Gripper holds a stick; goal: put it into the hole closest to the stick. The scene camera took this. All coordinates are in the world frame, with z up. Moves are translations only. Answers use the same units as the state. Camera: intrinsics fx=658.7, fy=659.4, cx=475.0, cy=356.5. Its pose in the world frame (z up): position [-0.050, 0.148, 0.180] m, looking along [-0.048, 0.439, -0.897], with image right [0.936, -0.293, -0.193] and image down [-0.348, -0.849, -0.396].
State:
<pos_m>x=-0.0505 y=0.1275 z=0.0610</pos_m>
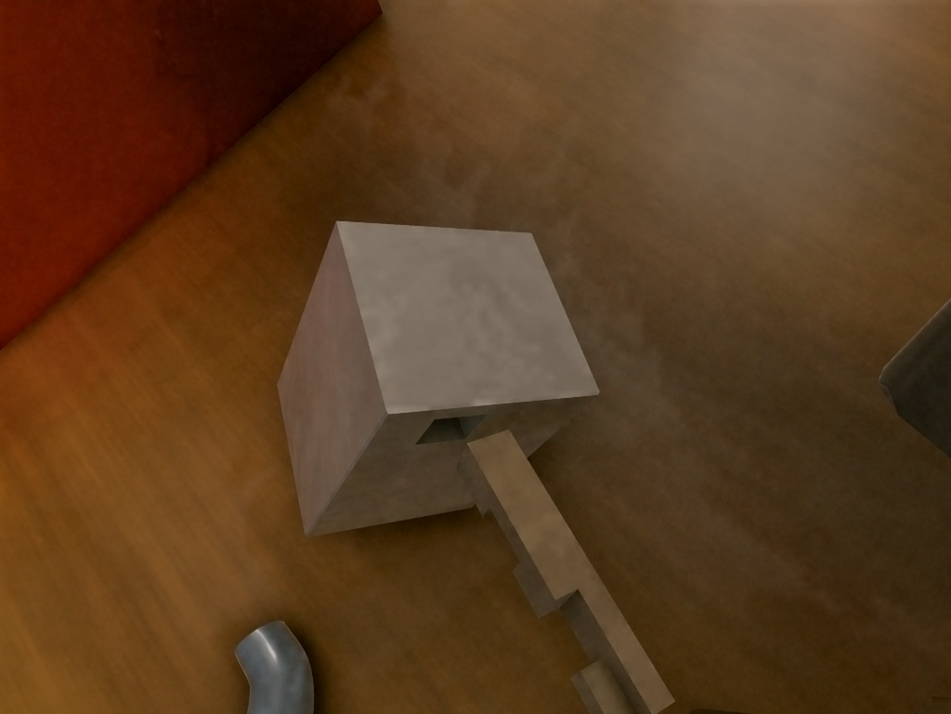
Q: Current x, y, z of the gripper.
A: x=-0.0505 y=0.1275 z=0.0610

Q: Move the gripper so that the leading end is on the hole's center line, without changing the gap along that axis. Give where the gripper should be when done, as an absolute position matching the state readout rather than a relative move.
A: x=-0.0549 y=0.1275 z=0.0626
